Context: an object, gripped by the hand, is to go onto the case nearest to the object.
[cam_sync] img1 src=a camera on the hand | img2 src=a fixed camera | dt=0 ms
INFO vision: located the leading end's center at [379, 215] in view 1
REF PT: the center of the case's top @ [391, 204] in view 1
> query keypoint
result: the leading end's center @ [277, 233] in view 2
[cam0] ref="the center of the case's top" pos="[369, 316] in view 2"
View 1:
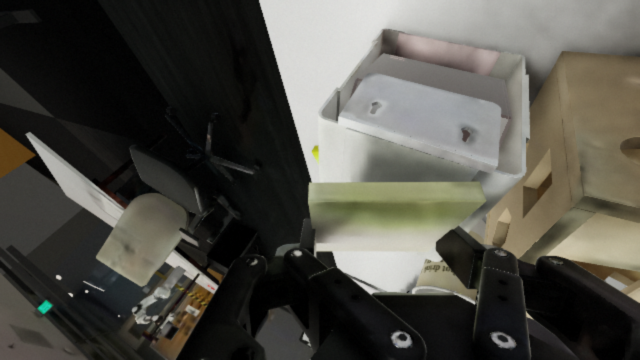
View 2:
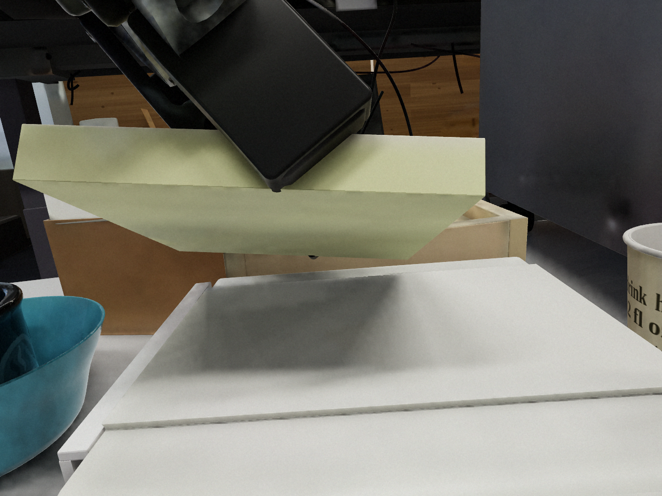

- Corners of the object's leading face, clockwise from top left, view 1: [308, 182], [479, 181], [426, 237], [315, 237]
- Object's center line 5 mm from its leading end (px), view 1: [380, 223]
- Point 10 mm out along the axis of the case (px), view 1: [387, 215]
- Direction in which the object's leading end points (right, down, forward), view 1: [0.01, -0.85, 0.52]
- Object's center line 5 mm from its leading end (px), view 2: [278, 213]
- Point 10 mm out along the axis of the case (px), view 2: [367, 282]
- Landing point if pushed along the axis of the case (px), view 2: [288, 329]
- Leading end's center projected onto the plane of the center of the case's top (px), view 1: [392, 183]
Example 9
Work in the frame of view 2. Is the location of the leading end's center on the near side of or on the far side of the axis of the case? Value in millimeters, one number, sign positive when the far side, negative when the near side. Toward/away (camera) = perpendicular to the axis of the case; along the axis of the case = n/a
-3.6
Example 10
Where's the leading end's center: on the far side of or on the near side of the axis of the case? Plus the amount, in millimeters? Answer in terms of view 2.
3.6 mm to the near side
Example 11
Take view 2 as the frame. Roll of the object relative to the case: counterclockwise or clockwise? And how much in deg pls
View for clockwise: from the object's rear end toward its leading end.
0 degrees
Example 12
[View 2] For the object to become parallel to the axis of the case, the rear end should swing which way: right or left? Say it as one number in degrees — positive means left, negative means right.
7
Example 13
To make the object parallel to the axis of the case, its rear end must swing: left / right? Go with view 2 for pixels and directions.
Left
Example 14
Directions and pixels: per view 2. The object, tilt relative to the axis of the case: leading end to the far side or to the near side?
Near side
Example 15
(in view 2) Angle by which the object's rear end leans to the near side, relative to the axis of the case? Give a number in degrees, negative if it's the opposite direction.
-25
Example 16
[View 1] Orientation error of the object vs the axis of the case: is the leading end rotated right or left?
Left
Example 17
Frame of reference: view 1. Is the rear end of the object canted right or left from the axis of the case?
Right
